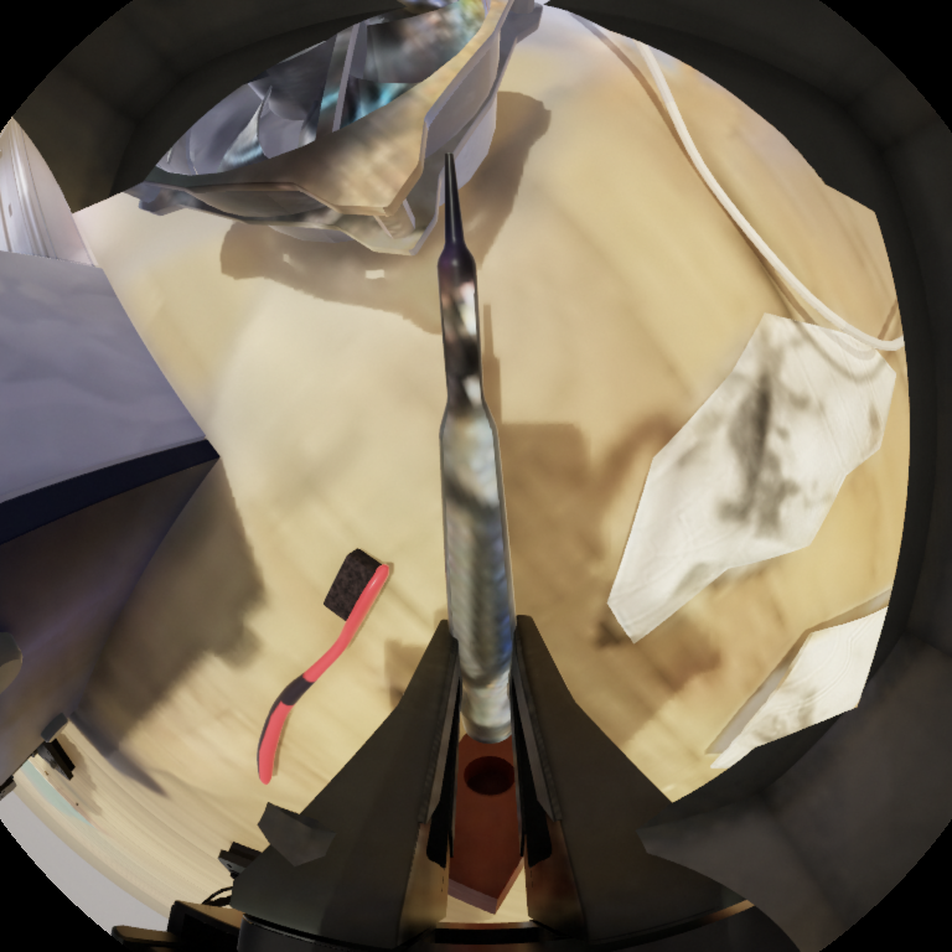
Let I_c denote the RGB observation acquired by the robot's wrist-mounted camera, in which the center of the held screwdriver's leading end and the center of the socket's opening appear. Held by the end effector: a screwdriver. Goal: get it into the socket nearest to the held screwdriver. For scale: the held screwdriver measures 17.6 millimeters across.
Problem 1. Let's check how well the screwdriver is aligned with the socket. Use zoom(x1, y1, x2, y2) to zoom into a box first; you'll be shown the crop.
zoom(310, 560, 690, 940)
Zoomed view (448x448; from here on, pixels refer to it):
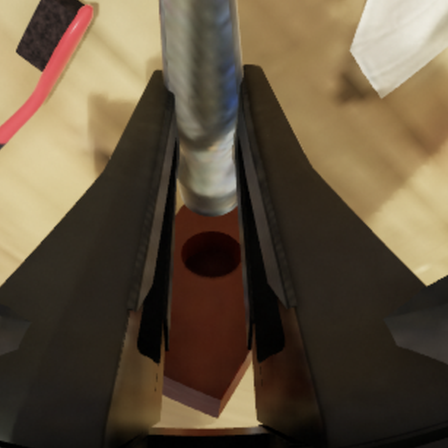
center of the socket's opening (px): x=211, y=253
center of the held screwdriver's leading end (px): x=211, y=190
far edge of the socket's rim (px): x=212, y=231
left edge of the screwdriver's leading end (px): x=180, y=189
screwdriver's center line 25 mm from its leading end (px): x=207, y=137
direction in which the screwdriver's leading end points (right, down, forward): [0.06, 0.91, 0.42]
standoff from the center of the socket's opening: 36.4 mm
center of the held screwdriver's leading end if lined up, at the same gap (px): x=214, y=181
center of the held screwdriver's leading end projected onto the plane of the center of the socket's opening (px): x=209, y=261

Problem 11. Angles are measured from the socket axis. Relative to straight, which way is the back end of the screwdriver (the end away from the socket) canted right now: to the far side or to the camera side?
Camera side

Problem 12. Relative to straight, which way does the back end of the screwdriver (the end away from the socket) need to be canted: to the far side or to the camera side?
Far side

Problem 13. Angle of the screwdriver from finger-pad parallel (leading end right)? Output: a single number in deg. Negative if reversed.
+2.7

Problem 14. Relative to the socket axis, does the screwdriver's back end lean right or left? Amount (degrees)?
3.1 degrees left

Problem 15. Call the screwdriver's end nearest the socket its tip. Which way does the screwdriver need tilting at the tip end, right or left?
Left

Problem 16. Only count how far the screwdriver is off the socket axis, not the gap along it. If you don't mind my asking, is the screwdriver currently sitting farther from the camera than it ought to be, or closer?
closer

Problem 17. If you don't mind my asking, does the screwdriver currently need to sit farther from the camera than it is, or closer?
farther
